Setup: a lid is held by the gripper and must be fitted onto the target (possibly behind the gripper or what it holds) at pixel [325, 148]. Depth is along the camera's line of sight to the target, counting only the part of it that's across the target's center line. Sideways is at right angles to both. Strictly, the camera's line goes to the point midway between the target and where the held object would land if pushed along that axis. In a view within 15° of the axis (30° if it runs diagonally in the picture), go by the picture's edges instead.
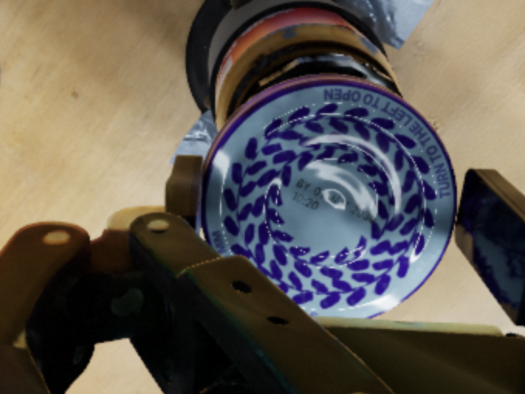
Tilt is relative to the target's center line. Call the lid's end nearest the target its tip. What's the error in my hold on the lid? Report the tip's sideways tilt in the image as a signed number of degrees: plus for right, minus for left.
-4°
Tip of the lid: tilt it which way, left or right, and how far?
4° to the right
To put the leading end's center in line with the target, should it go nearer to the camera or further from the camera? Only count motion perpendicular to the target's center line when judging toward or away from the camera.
Further
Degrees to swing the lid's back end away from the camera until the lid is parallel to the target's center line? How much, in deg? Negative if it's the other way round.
+8
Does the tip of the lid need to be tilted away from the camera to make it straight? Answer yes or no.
no
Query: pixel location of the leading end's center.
(322, 199)
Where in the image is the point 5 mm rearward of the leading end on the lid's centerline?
(325, 204)
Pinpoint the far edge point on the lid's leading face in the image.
(369, 305)
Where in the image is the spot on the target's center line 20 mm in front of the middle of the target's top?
(335, 171)
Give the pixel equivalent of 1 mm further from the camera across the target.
2.8
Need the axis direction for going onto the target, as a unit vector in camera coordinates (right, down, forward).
[0.03, -0.34, 0.94]
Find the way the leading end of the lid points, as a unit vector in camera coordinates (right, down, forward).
[0.02, -0.18, 0.98]
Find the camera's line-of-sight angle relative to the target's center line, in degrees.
22 deg
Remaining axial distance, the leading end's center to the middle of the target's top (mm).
42.5 mm
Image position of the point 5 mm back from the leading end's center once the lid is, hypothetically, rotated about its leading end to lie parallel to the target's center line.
(325, 207)
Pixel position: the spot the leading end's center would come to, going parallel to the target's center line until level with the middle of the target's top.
(302, 145)
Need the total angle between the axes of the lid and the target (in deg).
9 deg
